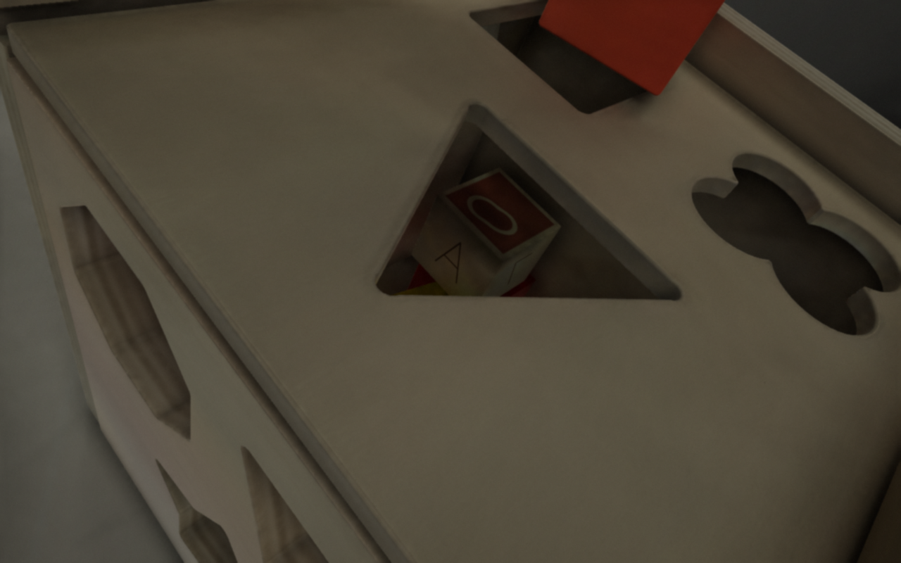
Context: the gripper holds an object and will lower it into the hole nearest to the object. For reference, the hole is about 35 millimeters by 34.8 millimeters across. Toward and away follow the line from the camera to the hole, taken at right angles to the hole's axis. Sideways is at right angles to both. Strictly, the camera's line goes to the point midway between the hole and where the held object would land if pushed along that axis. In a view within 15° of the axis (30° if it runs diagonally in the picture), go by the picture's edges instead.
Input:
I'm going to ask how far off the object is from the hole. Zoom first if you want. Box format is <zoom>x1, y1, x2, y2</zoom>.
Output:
<zoom>370, 0, 840, 470</zoom>
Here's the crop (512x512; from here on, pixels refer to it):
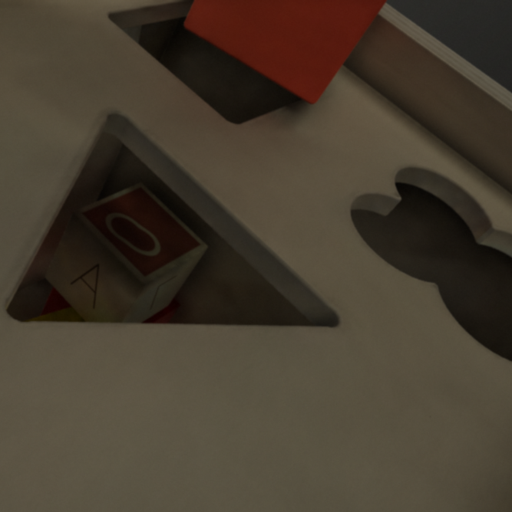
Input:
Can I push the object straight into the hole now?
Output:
Not yet. Turn the object 18 degrees clockwise, as seen from its top. Move the object 7.3 mm to the left and 4.4 mm toward the viewer. Then guide it straight in.
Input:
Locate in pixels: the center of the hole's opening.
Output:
(220, 53)
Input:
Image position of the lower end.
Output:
(267, 43)
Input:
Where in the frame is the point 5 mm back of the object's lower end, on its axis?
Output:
(280, 20)
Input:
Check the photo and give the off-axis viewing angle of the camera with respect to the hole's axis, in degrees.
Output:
66 degrees
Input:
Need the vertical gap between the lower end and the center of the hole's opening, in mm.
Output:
4.3 mm
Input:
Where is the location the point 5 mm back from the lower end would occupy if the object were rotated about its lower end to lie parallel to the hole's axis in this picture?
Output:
(280, 20)
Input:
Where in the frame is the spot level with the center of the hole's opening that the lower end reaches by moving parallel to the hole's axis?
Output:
(256, 62)
